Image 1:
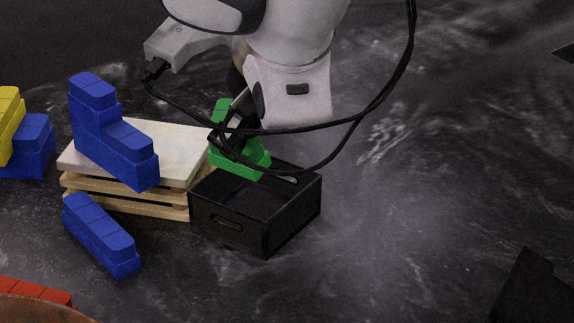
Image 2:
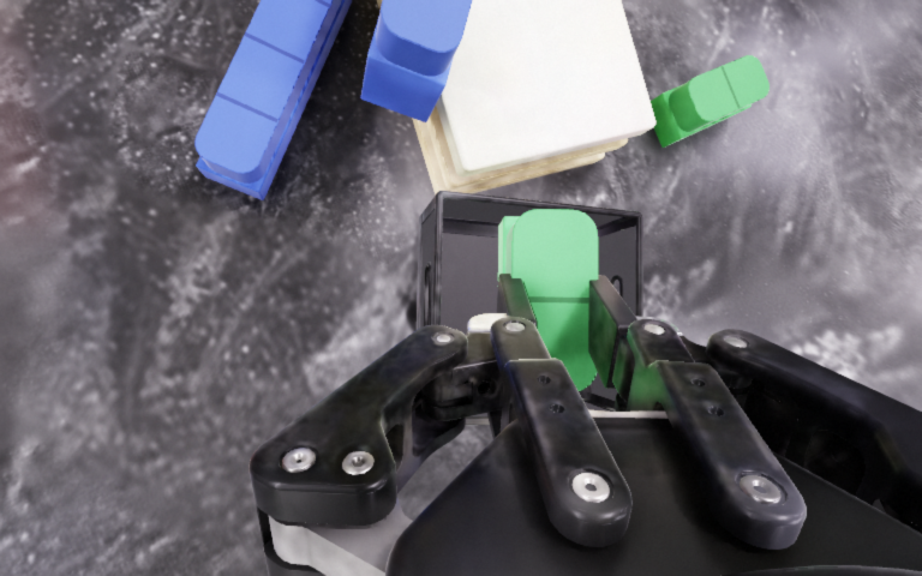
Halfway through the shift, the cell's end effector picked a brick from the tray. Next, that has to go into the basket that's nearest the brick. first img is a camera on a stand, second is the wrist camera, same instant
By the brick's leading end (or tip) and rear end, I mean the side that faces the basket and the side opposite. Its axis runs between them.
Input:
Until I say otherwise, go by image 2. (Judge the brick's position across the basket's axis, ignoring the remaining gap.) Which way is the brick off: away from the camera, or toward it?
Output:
toward
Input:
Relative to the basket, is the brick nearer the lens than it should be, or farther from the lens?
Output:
Nearer
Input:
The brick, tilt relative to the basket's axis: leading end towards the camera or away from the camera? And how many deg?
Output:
14 degrees away
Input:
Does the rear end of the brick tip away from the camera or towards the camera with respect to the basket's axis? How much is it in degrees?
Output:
14 degrees towards
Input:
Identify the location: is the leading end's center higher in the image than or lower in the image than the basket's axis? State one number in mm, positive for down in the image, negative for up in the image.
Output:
-4.3
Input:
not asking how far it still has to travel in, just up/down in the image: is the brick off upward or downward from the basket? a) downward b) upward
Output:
b
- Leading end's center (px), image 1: [240, 163]
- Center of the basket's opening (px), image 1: [255, 182]
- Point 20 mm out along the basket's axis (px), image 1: [254, 167]
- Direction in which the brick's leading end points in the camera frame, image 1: [0.14, 0.69, 0.71]
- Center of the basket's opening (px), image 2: [545, 311]
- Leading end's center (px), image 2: [535, 302]
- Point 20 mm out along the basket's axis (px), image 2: [564, 311]
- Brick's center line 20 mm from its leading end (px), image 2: [545, 301]
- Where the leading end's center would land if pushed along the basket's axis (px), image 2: [504, 304]
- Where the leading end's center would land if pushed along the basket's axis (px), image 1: [241, 191]
